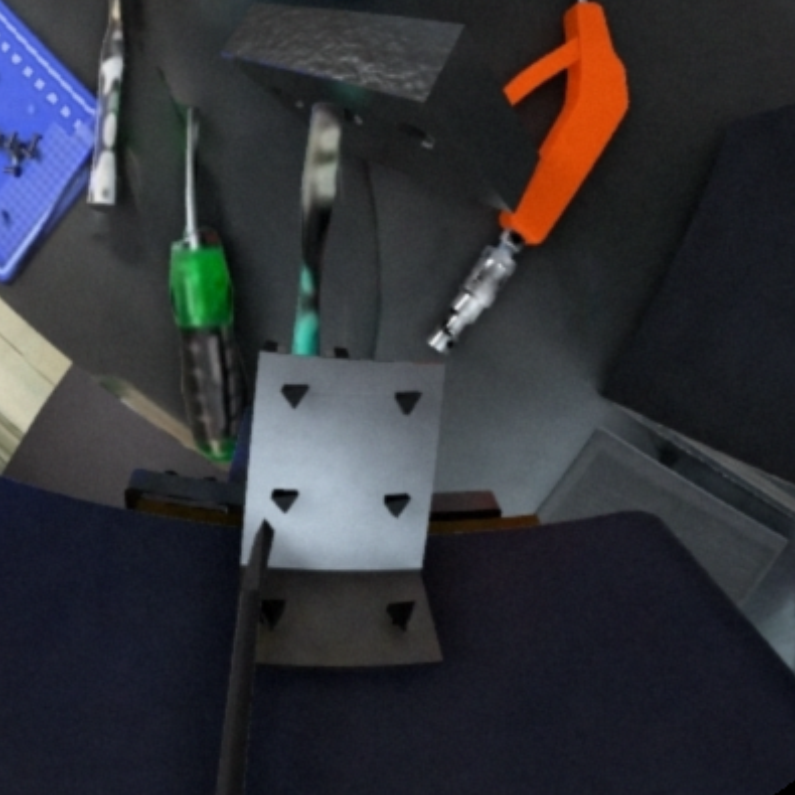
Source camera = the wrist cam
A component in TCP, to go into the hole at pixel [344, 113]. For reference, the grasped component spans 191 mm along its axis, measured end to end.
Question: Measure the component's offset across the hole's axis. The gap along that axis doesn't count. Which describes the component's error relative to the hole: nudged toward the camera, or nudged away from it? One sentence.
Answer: It's nudged toward the camera.
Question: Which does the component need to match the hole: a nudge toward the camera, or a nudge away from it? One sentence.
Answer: It needs a nudge away from the camera.
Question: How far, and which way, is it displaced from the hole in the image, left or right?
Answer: 6 mm left
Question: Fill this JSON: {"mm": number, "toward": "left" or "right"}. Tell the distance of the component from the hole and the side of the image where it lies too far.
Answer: {"mm": 6, "toward": "left"}
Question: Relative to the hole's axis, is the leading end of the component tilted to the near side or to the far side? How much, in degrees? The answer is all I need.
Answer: far side, 4°
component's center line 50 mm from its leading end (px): x=309, y=247
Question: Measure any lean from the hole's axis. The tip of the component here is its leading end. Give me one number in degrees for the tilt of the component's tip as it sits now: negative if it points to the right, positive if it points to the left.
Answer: +22°
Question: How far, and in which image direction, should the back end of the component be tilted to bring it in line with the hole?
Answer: 22° to the left
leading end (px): x=328, y=106
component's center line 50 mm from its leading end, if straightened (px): x=257, y=229
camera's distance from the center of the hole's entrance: 20.8 cm
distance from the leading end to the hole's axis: 17 mm
